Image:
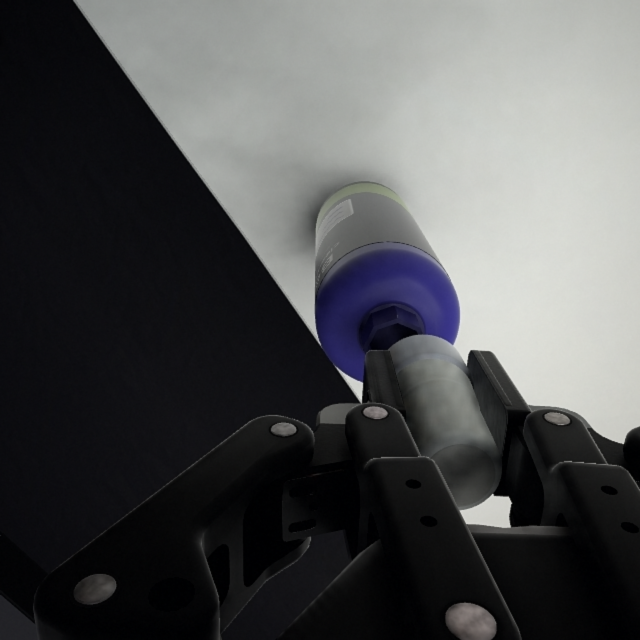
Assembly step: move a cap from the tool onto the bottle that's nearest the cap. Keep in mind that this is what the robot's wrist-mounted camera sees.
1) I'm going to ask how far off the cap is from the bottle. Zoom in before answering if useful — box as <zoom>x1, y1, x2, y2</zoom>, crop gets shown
<zoom>290, 300, 590, 600</zoom>
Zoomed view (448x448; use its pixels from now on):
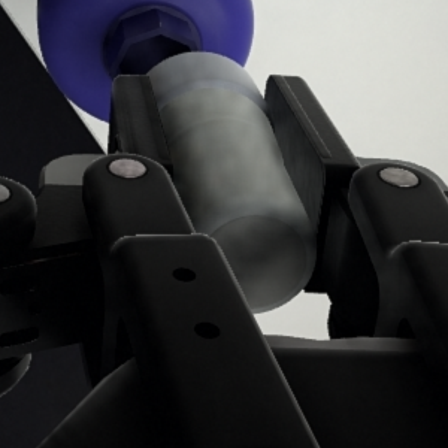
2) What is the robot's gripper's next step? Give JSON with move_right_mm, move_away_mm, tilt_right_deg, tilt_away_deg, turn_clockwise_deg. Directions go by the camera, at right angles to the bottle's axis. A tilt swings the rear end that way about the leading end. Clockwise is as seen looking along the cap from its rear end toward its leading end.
{"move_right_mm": -4.8, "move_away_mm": -2.9, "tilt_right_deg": -1, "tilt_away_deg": 3, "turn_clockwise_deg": 0}
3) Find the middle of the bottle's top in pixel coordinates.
x=157, y=71
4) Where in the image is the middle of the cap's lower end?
x=194, y=112
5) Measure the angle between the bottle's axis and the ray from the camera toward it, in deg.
26°
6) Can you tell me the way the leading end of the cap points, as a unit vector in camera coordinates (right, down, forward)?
[0.00, -0.32, 0.95]
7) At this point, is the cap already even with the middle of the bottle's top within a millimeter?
no
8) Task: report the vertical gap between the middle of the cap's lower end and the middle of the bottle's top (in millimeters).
15 mm
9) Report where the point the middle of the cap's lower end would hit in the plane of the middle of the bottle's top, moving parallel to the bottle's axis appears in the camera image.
x=183, y=77
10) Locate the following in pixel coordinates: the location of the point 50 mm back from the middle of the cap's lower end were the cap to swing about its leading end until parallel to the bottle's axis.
x=247, y=275
